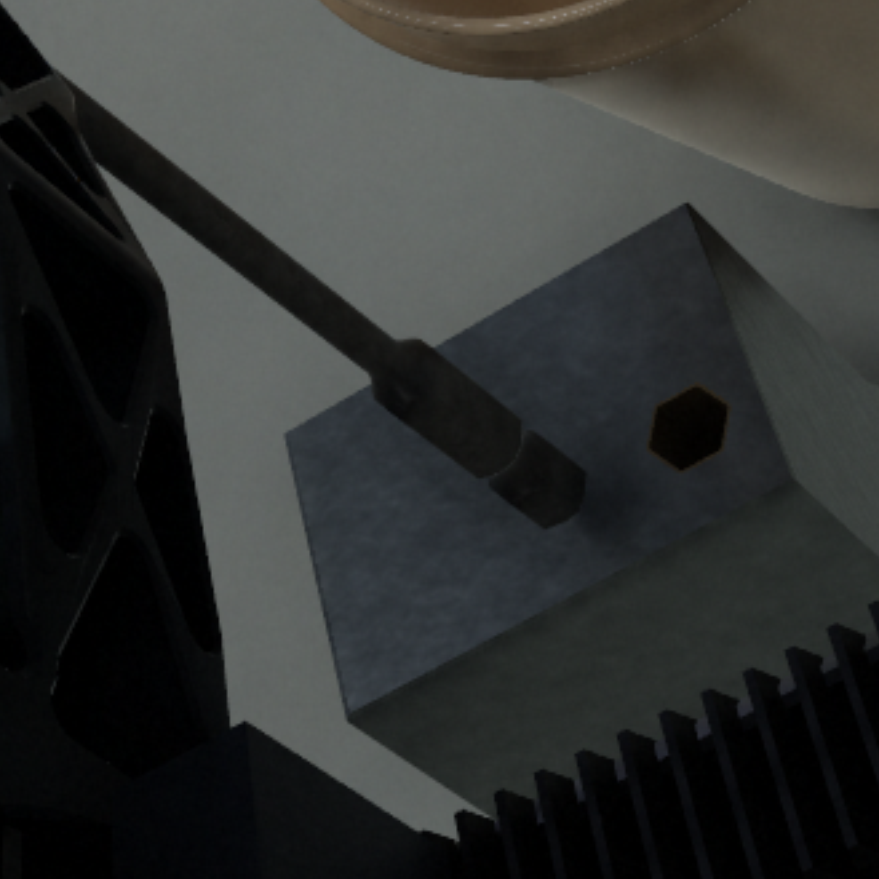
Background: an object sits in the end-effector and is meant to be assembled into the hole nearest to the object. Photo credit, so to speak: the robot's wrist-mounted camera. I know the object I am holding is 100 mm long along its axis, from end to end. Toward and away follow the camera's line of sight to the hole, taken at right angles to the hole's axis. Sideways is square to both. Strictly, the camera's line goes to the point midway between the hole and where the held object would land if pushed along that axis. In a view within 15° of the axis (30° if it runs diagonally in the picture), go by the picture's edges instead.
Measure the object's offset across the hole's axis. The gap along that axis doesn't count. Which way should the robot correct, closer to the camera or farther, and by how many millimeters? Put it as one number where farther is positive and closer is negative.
-1.9 mm

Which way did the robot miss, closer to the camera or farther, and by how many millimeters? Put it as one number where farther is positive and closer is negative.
+1.9 mm

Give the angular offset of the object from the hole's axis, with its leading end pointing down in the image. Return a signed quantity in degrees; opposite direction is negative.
-1

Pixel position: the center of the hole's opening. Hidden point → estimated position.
[688, 427]

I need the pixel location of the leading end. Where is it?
[558, 495]

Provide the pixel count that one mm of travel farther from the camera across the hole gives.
9.2

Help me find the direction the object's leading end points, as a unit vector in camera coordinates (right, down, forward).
[0.59, 0.53, 0.60]

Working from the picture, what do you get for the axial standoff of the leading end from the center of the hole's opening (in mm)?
5.3

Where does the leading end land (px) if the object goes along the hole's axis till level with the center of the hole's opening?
[588, 520]
